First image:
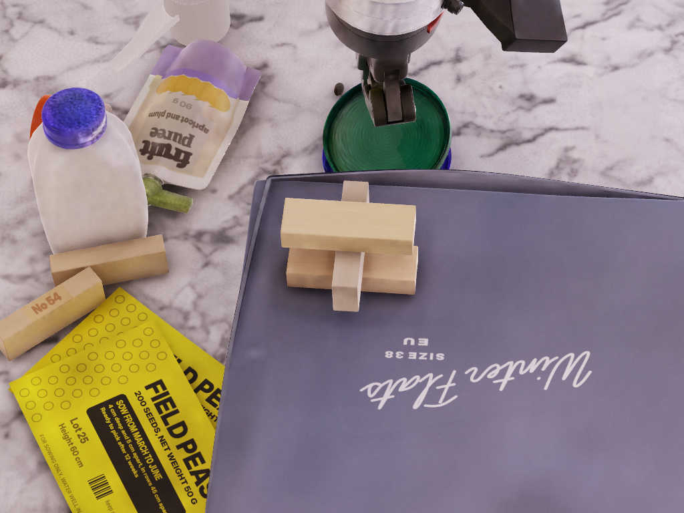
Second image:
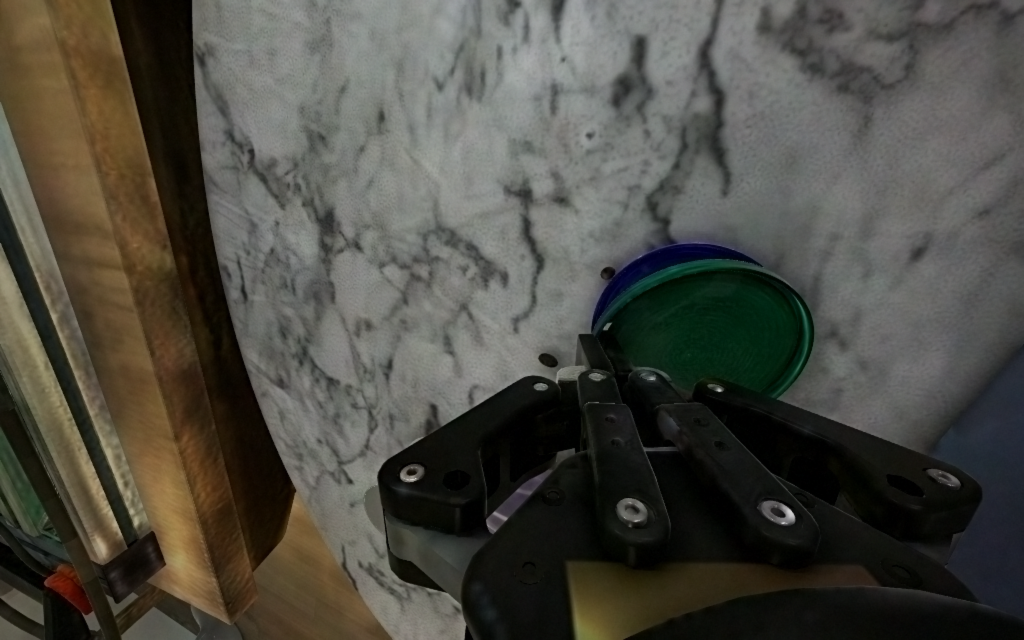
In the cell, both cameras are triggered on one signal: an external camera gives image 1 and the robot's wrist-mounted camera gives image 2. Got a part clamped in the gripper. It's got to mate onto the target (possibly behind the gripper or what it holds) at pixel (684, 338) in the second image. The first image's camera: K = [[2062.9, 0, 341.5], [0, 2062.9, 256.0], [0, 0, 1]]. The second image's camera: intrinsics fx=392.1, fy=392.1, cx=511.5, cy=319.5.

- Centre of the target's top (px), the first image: (386, 155)
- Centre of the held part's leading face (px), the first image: (388, 137)
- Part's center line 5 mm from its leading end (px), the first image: (386, 135)
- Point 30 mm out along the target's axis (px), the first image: (386, 128)
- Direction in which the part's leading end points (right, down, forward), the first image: [0.25, 0.33, 0.91]
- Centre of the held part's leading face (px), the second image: (688, 351)
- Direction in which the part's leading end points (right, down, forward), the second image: [0.10, -0.57, 0.82]
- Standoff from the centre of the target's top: 19 mm
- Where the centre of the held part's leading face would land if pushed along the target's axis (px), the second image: (685, 335)
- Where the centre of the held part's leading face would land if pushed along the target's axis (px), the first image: (388, 155)
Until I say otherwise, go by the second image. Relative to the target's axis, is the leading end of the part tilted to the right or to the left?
Left
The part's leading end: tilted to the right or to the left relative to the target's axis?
Left
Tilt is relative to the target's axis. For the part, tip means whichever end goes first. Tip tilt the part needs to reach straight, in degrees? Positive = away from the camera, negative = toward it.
+18°
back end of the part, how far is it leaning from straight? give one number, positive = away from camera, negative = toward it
+18°
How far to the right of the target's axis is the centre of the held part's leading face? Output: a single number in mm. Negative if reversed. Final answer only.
1
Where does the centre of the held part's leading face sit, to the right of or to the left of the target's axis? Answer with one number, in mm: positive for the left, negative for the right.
-1
